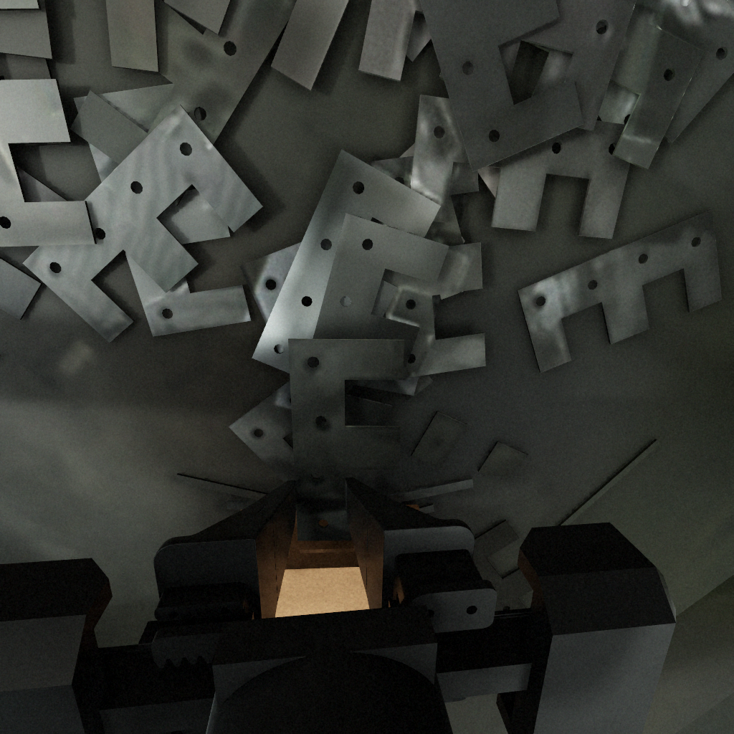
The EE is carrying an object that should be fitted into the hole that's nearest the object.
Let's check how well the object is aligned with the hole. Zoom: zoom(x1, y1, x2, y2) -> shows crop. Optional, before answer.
zoom(250, 280, 580, 610)
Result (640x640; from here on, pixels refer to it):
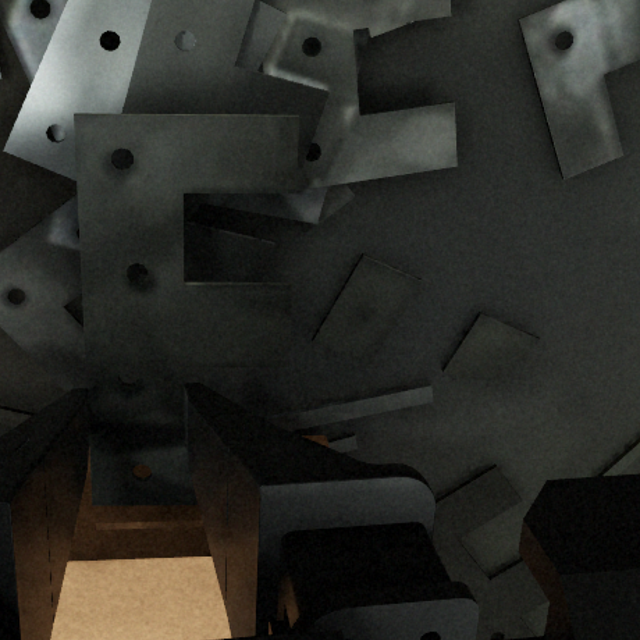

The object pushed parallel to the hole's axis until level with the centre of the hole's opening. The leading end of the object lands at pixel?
[187, 539]

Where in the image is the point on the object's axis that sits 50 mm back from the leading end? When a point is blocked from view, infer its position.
[187, 329]

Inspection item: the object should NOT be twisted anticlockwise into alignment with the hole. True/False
False

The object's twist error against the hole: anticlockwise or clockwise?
The twist error is clockwise.

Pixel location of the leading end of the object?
[188, 503]

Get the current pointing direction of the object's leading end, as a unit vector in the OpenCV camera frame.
[-0.01, 0.95, 0.30]

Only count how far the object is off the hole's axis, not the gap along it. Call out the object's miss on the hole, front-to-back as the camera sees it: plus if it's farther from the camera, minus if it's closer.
-5.5 mm

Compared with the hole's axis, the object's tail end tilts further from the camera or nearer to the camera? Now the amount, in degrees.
Further, 1.2°

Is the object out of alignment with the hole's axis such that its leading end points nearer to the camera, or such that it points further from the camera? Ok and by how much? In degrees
Nearer, 1.2°

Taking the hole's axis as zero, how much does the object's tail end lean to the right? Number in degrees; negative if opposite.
-0.9

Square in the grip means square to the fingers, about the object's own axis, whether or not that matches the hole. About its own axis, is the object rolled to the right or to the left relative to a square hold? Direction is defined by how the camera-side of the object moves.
Left

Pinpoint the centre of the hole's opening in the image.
[188, 523]

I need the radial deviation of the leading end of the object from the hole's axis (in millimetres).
5.5 mm
